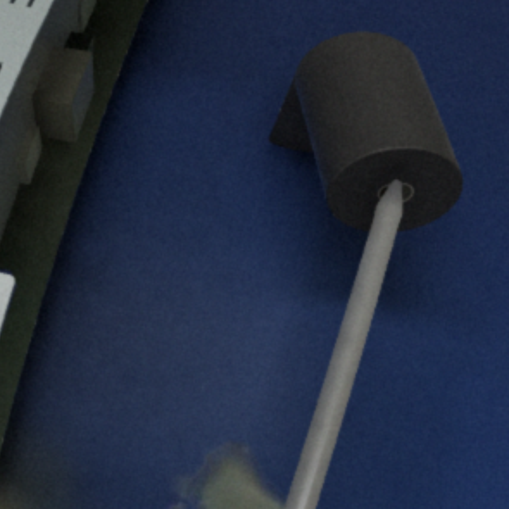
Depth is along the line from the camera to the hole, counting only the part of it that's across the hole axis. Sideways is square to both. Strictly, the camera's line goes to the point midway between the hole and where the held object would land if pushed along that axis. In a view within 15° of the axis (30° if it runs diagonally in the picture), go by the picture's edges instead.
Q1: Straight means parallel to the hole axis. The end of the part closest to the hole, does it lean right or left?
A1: It leans right.

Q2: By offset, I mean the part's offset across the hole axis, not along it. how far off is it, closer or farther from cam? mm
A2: closer, 7.7 mm

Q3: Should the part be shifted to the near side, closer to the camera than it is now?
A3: No
